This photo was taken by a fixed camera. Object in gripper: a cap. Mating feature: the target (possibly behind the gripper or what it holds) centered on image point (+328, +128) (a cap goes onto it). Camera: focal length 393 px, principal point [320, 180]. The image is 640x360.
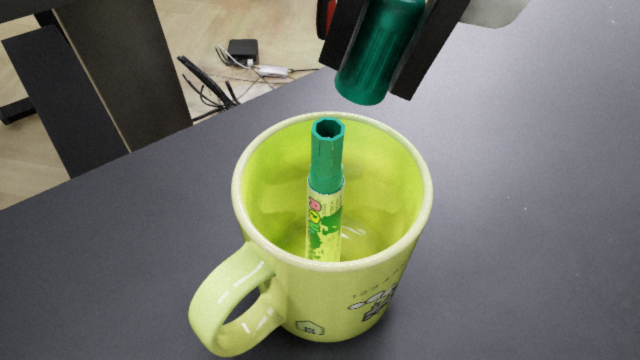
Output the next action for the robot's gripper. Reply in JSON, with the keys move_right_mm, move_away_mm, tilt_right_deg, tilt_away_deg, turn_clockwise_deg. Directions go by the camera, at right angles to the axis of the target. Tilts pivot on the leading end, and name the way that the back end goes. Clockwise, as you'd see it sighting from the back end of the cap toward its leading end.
{"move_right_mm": -9.5, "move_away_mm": 3.7, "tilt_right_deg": -14, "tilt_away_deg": 2, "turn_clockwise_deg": 0}
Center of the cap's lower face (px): [359, 86]
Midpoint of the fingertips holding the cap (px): [369, 62]
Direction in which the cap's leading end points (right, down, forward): [-0.25, 0.56, 0.79]
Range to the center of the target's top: 14.7 cm
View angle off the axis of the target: 45.5°
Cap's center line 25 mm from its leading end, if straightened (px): [368, 12]
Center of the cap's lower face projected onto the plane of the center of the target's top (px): [353, 137]
